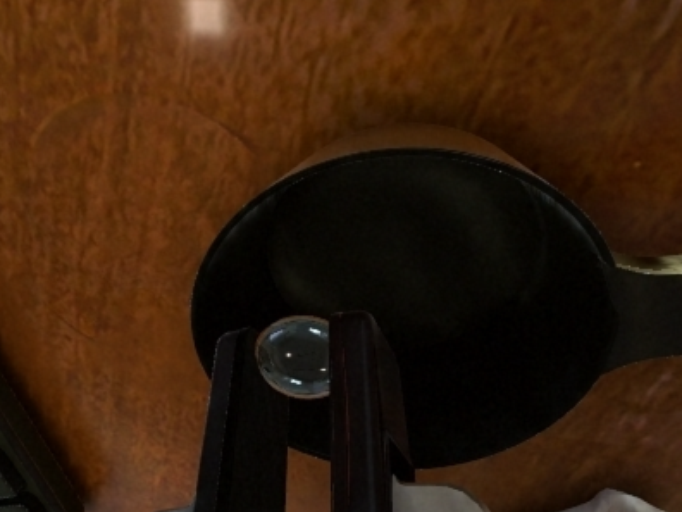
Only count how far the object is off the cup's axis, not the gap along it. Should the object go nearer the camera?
No
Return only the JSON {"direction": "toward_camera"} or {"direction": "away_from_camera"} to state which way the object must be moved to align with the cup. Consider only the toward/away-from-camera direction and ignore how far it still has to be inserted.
{"direction": "away_from_camera"}
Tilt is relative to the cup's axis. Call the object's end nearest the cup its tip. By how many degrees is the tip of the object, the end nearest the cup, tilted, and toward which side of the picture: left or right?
5.2° to the left
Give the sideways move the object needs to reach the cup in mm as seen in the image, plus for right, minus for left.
+14.6 mm
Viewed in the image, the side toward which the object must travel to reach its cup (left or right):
Right
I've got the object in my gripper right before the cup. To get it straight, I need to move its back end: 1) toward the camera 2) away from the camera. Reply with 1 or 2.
1
